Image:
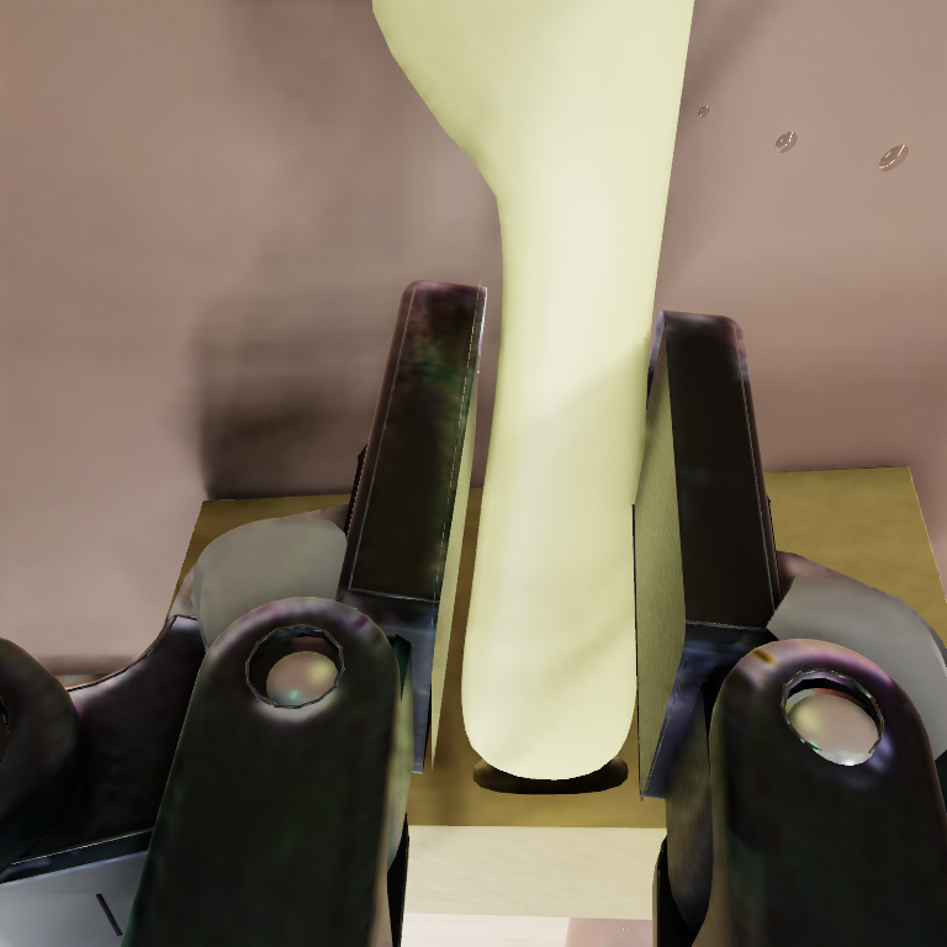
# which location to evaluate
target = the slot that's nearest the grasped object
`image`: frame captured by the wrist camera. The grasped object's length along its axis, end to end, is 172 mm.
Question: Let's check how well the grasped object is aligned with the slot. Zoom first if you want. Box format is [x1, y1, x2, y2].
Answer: [160, 357, 750, 947]
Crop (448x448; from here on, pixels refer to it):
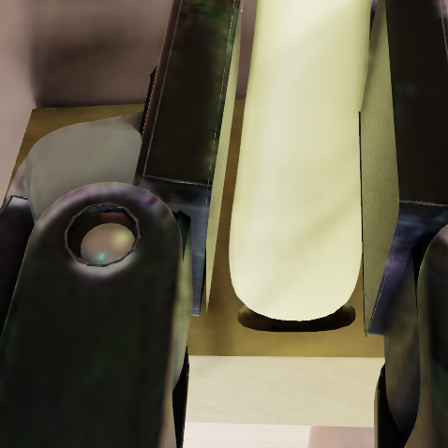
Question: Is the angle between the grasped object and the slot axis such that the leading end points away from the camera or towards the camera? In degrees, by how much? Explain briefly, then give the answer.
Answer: Leading end at [289, 314]
50 mm back along its center line: [305, 143]
If it were straight, that would be at [250, 171]
The difference has a component of 16.5 px away from the camera
At about 5.66 px/mm, that's 16.5 / 5.66 = 2.9 mm
Its tail end leans asin(2.9 / 50) = 3° that way, so its leading end points towards the camera
=> 3° towards
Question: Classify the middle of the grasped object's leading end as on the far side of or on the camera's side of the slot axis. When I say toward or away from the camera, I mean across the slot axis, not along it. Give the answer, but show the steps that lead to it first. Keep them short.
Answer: Leading end at [289, 314], slot at [295, 315]
Gap along the axis ≈ 4.5 mm
Pushed straight in, it lands at [292, 323]
Its miss has a component of 7.7 px towards the camera
Scale that way ≈ 4.84 px/mm
Offset = 7.7 / 4.84 = 1.6 mm
=> camera's side
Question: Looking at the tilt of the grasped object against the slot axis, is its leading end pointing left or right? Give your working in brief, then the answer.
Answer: Leading end at [289, 314]
50 mm back along its center line: [305, 143]
If it were straight, that would be at [250, 171]
The difference has a component of 60.9 px right
At about 6.9 px/mm, that's 60.9 / 6.9 = 8.8 mm
Its tail end leans asin(8.8 / 50) = 10° that way, so its leading end points left
=> left
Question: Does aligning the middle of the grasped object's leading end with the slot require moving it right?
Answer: yes
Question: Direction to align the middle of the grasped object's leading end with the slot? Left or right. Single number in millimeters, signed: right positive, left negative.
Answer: 1.1
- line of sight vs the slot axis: 24°
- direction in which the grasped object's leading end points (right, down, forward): [0.00, 0.72, 0.70]
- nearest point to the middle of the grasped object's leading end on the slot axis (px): [293, 305]
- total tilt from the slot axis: 11°
